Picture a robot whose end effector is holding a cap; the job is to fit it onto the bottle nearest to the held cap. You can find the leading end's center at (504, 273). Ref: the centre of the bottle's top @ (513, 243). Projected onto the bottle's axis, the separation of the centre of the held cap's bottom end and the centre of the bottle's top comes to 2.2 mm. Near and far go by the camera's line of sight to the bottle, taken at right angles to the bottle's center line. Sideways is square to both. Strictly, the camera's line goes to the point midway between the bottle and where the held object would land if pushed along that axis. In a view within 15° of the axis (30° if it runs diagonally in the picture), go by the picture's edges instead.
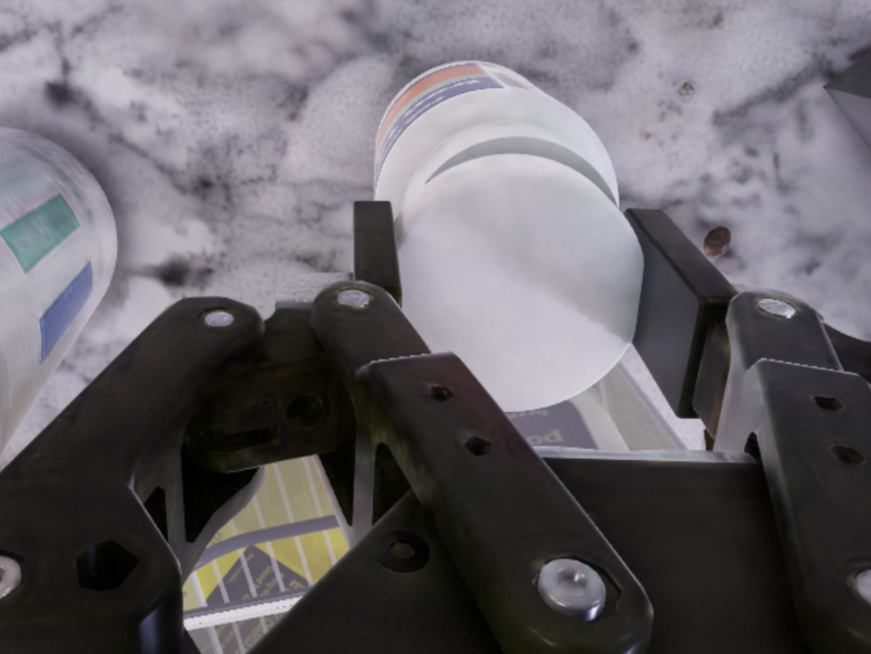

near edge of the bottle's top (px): (468, 146)
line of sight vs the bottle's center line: 19°
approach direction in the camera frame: [0.06, -0.23, 0.97]
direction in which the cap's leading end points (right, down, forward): [0.03, -0.29, 0.96]
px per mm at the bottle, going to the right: 5.4
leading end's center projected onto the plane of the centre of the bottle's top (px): (502, 269)
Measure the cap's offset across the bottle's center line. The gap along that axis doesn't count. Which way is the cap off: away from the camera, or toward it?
away
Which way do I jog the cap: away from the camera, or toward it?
toward
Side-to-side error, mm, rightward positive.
-3.9 mm
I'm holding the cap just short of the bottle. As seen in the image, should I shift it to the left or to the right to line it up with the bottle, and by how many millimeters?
To the right, 3.9 mm
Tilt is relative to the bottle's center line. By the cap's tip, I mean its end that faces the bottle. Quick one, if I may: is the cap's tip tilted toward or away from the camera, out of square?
Toward
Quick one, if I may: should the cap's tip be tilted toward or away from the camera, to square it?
Away
